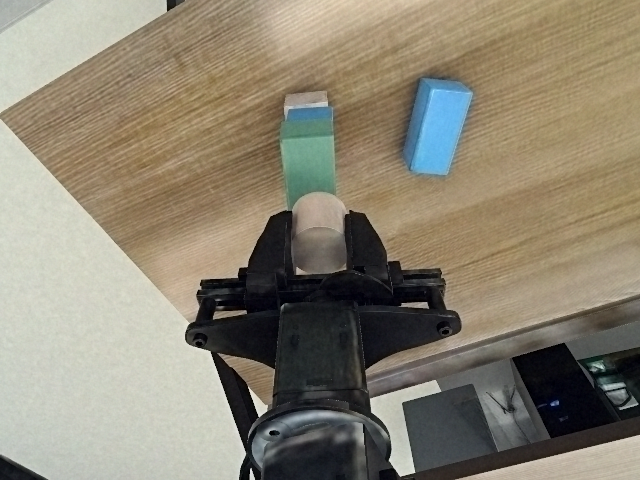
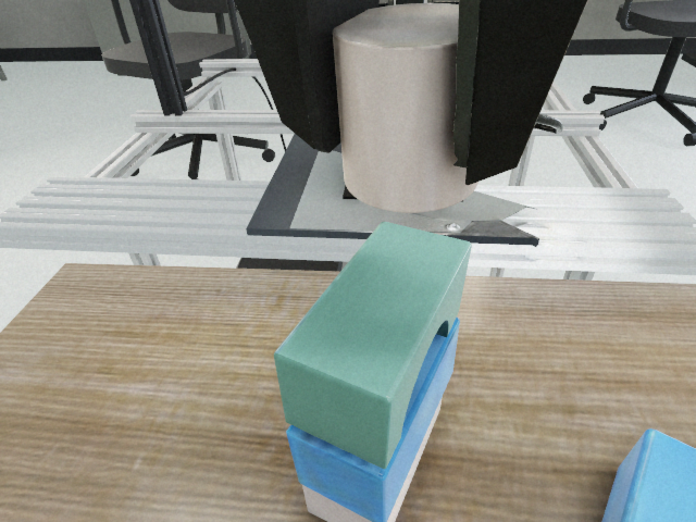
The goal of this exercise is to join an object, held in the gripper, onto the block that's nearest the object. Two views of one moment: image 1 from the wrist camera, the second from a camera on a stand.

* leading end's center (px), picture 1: (319, 215)
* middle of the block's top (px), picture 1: (310, 187)
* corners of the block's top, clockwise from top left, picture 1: (279, 138), (334, 135), (337, 230), (290, 232)
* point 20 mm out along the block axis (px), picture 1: (310, 204)
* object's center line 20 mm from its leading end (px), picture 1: (319, 238)
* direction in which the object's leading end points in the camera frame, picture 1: [-0.01, -0.61, 0.79]
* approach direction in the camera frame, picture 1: [-0.01, -0.57, 0.82]
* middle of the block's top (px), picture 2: (385, 289)
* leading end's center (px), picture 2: (410, 175)
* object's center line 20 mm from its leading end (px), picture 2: (413, 81)
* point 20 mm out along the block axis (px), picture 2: (386, 226)
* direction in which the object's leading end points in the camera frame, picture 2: [0.06, 0.75, 0.65]
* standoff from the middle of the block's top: 33.8 mm
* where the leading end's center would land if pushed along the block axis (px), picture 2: (404, 291)
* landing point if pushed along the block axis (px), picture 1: (318, 185)

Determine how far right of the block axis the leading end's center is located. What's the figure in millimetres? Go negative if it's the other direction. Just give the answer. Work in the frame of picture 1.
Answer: 4.8

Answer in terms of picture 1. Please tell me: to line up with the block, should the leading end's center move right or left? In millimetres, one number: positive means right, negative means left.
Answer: -4.8
